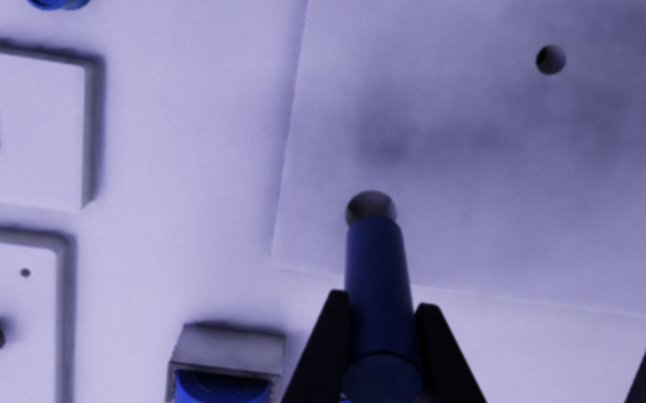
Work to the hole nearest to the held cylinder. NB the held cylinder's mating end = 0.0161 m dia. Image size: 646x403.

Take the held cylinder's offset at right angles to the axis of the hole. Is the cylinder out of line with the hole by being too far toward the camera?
Yes
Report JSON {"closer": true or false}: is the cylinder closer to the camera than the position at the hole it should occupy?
{"closer": true}
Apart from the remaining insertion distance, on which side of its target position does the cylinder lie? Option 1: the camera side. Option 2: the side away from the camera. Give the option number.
1
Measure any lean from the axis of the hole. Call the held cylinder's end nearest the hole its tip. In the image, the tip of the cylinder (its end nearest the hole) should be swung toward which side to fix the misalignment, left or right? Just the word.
left
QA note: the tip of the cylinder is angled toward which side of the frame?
Right
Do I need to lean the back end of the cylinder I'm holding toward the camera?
Yes.
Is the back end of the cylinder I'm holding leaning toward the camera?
No.
